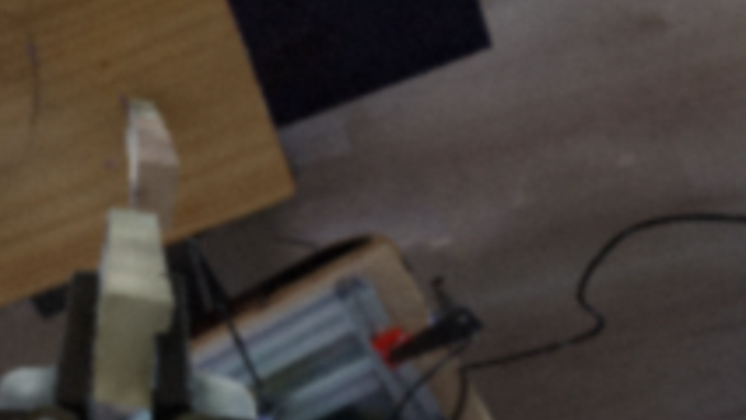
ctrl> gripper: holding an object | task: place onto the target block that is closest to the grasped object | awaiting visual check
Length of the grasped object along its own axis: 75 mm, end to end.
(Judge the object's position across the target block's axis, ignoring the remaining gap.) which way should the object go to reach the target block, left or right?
right
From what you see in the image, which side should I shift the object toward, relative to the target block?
The right
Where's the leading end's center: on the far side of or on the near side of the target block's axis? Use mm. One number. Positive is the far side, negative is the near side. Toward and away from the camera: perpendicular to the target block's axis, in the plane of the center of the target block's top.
9.8
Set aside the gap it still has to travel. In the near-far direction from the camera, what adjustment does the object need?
Move it nearer the camera.
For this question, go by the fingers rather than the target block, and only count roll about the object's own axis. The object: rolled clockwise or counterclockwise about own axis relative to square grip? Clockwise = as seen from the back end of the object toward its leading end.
Clockwise
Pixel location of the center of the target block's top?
(154, 197)
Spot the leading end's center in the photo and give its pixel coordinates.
(126, 247)
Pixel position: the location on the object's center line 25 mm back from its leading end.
(126, 274)
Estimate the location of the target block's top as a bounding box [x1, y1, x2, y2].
[129, 160, 180, 233]
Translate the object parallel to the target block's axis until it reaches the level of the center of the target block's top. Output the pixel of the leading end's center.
(126, 225)
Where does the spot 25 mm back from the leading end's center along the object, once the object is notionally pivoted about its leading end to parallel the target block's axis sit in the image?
(126, 275)
